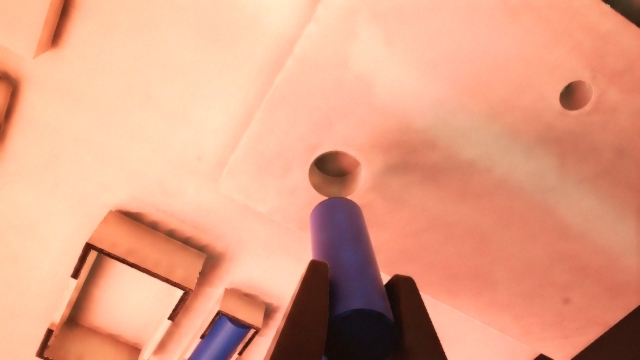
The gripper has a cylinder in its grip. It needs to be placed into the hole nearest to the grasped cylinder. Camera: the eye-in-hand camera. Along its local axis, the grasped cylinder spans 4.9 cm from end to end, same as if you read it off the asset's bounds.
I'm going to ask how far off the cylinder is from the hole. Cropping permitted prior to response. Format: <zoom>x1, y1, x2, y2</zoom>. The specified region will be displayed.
<zoom>200, 30, 530, 360</zoom>
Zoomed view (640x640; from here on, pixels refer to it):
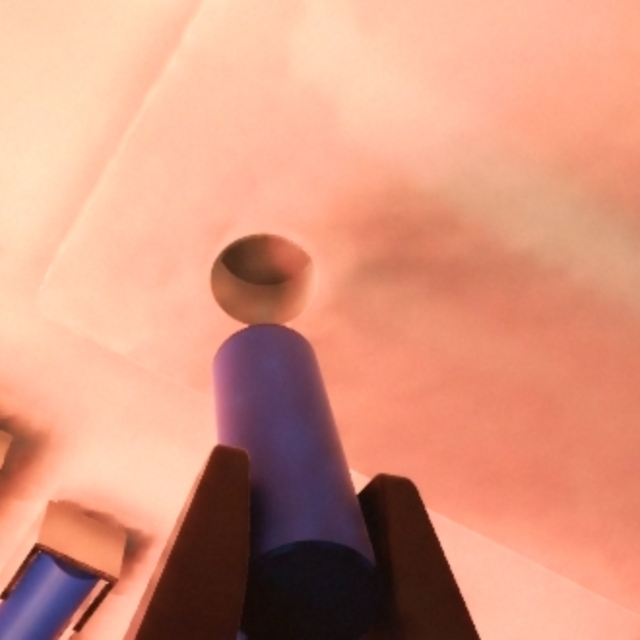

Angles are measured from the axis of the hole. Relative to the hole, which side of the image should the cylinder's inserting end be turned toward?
Right

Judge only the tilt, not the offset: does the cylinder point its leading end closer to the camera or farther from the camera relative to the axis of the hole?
Farther

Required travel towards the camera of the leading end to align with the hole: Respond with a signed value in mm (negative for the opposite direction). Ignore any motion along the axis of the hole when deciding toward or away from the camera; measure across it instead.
+3.6

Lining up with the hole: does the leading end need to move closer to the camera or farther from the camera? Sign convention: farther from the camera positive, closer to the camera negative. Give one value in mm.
-3.6
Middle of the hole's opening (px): [263, 281]
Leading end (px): [264, 369]
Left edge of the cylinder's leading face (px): [211, 370]
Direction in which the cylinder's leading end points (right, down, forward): [-0.06, -0.42, 0.91]
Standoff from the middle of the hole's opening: 19.9 mm
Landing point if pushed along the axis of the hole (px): [266, 301]
